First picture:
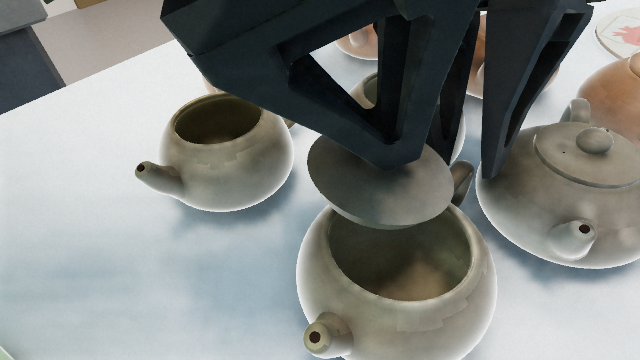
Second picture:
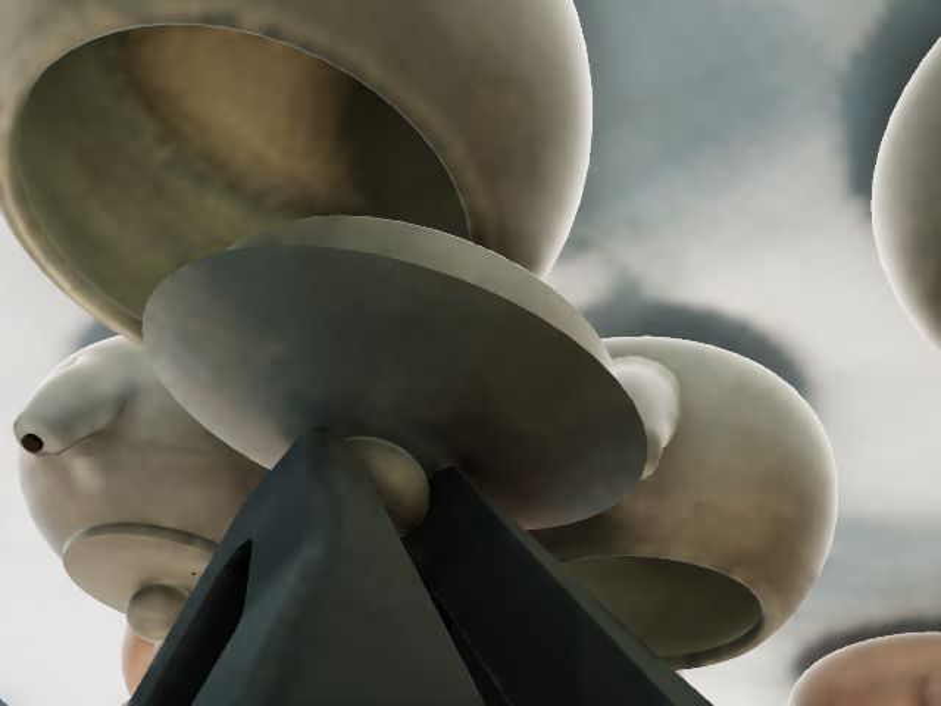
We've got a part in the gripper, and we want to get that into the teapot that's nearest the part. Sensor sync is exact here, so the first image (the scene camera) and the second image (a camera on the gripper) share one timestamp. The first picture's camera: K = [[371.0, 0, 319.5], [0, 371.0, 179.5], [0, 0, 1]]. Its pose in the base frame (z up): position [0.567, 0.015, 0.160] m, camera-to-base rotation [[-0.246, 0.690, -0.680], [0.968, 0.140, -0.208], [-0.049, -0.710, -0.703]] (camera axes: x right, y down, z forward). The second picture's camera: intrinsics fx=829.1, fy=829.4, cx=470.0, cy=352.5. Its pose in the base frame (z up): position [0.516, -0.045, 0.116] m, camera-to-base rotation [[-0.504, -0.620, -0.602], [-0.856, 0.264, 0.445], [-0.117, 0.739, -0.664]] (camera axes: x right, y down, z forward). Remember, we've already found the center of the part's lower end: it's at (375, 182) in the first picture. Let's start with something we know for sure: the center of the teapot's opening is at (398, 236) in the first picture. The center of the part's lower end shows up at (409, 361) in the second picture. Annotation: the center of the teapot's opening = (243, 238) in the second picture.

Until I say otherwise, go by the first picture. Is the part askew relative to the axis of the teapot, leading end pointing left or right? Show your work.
Leading end at (375, 182)
10 mm back along its center line: (381, 164)
If it were straight, that would be at (377, 164)
The difference has a component of 4.2 px right
At about 2.58 px/mm, that's 4.2 / 2.58 = 1.6 mm
Its tail end leans asin(1.6 / 10) = 9° that way, so its leading end points left
=> Left

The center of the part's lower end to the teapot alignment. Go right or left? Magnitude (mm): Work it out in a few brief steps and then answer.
Leading end at (375, 182), teapot at (398, 236)
Gap along the axis ≈ 6.9 mm
Pushed straight in, it lands at (374, 193)
Its miss has a component of 27.9 px left
Scale that way ≈ 2.53 px/mm
Offset = 27.9 / 2.53 = 11.0 mm
=> Right, 11.0 mm

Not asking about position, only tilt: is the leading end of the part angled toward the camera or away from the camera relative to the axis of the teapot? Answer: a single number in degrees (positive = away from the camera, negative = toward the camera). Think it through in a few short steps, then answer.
If it were straight, the part would be seen about 45° from end-on
It's seen about 48° from end-on
Its tail end leans 48 - 45 = 3° away from the camera, so its leading end points toward the camera
=> -3

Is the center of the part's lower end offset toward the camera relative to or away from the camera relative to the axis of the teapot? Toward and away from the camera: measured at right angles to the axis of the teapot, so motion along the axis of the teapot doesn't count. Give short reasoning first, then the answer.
The first picture: leading end at (375, 182), teapot at (398, 236)
The second picture: leading end at (409, 361), teapot at (243, 238)
Let g be the gap along the axis, d the offset away from the first picture's camera, and s the offset to the right in the first picture
s ≈ -11.0 mm
In the first picture it looks 20.0 mm out along the axis: 0.61 g + 0.79 d + 0.05 s = 20.0
In the second picture it looks 23.4 mm across the axis (right is positive): 0.88 d - 0.48 s = 23.4
Solving: g = 7.0 mm, d = 20.6 mm
=> Away
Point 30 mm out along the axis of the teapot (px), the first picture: (407, 180)
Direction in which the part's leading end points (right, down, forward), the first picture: [-0.12, 0.72, 0.69]
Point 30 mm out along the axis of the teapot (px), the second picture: (147, 444)
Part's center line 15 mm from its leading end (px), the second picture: (373, 471)
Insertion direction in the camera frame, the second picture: [0.12, -0.74, 0.66]
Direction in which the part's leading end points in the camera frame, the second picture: [0.22, -0.81, 0.55]
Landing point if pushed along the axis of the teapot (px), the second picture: (418, 320)

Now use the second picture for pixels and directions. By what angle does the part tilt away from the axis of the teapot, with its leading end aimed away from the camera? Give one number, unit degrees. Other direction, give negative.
-9

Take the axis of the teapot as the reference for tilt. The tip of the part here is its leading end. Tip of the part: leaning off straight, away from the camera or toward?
Toward

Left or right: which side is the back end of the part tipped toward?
Left
